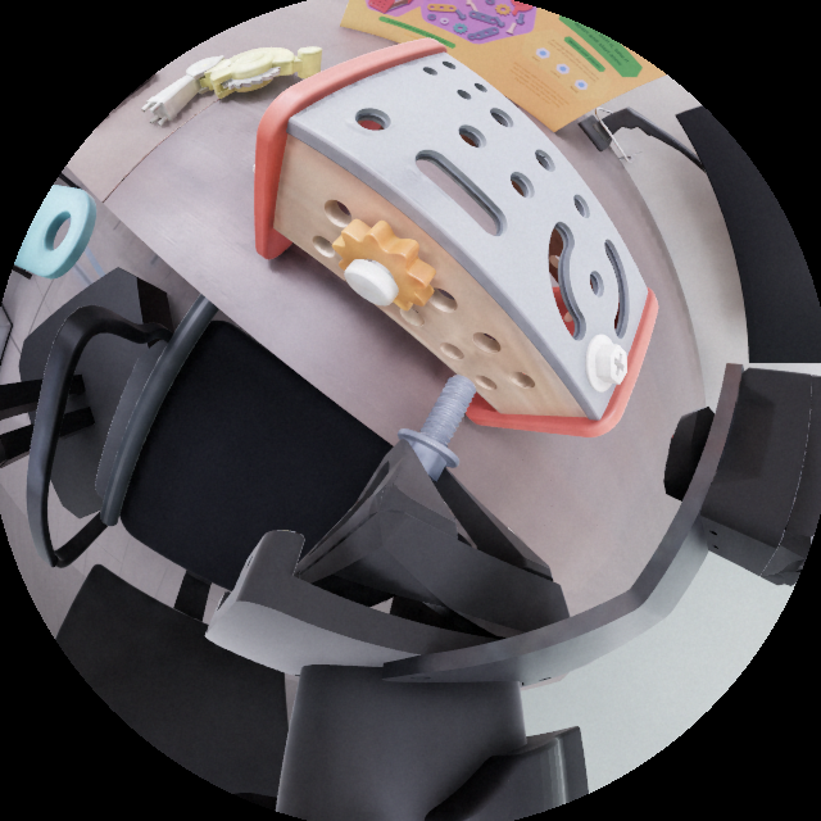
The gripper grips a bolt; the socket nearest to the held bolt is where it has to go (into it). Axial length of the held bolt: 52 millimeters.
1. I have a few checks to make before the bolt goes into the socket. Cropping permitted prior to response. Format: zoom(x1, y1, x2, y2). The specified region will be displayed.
zoom(370, 320, 560, 510)
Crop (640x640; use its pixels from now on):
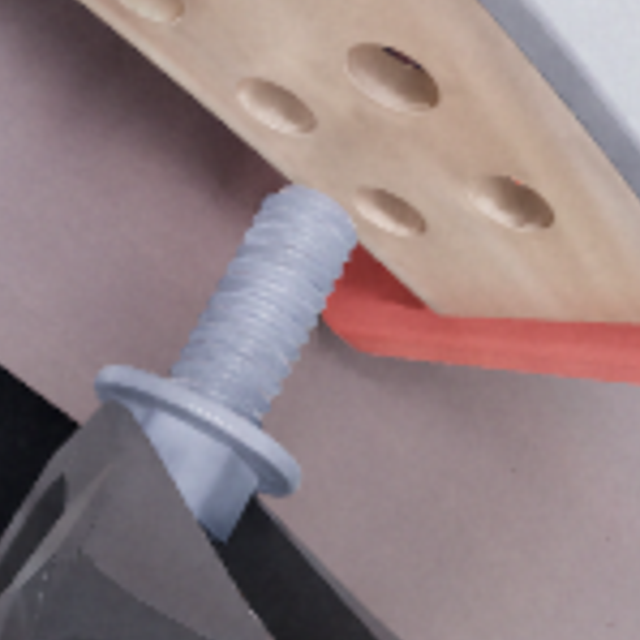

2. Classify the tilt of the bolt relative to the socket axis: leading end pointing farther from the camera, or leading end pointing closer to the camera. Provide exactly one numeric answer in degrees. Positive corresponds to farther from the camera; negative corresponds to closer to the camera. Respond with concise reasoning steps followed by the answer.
If it were straight, the bolt would be seen about 67° from end-on
It's seen about 63° from end-on
Its tail end leans 67 - 63 = 4° closer to the camera, so its leading end points farther from the camera
Final answer: 4

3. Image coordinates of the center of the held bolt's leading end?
(318, 213)

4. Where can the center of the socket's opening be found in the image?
(391, 79)

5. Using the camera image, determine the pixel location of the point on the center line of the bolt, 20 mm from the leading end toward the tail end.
(262, 319)

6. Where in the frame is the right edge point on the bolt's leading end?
(359, 234)

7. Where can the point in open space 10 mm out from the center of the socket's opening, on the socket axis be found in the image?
(367, 124)

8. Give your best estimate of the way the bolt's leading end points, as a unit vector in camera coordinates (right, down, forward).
[0.48, -0.82, 0.30]

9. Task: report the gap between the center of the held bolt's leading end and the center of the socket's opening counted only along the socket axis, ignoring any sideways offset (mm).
27.6

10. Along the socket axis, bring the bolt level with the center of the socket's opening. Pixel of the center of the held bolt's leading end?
(389, 80)
